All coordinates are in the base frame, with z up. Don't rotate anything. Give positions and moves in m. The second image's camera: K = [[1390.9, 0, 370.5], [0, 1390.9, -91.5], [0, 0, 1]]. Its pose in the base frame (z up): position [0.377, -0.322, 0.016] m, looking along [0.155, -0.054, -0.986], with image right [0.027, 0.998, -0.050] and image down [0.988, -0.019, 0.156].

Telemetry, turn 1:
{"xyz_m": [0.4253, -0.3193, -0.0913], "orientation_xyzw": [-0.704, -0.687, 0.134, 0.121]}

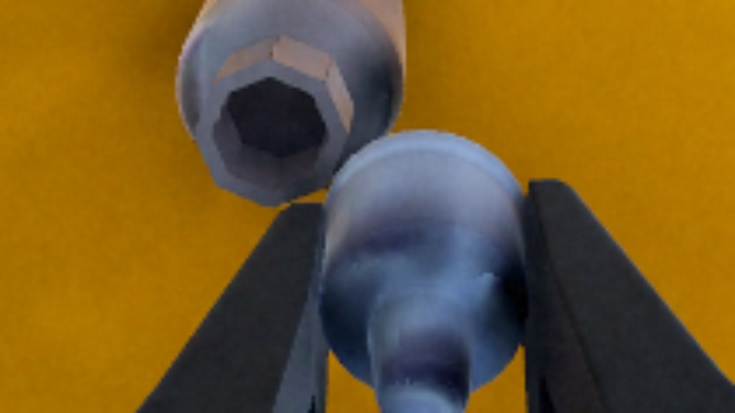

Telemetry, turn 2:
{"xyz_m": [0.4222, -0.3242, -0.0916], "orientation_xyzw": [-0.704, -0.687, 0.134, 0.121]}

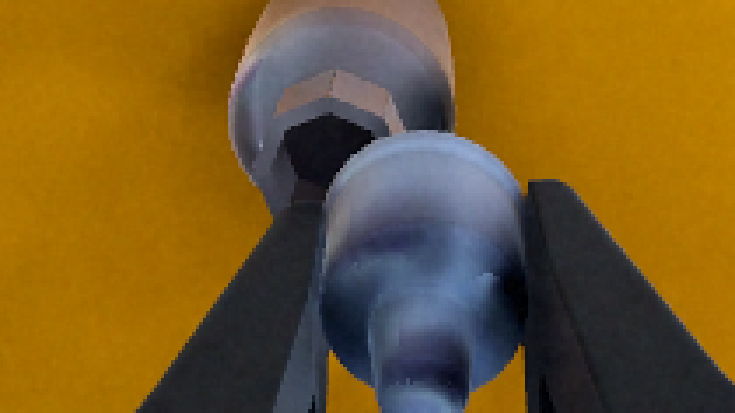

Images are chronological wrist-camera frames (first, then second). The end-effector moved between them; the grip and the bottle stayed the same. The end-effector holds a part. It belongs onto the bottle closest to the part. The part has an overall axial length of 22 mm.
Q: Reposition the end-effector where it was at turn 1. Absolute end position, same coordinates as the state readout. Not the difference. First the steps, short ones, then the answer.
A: Now at [0.4222, -0.3242, -0.0916]
Move by [0.0031, 0.0049, 0.0003]
x: 0.4222 + 0.0031 = 0.4253
y: -0.3242 + 0.0049 = -0.3193
z: -0.0916 + 0.0003 = -0.0913
Final answer: [0.4253, -0.3193, -0.0913]
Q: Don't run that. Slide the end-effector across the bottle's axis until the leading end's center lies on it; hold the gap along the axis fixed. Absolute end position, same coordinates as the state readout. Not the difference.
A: [0.4190, -0.3323, -0.0916]
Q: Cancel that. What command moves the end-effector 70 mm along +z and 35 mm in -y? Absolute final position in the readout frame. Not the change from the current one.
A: [0.4222, -0.3592, -0.0216]
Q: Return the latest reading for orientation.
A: [-0.704, -0.687, 0.134, 0.121]
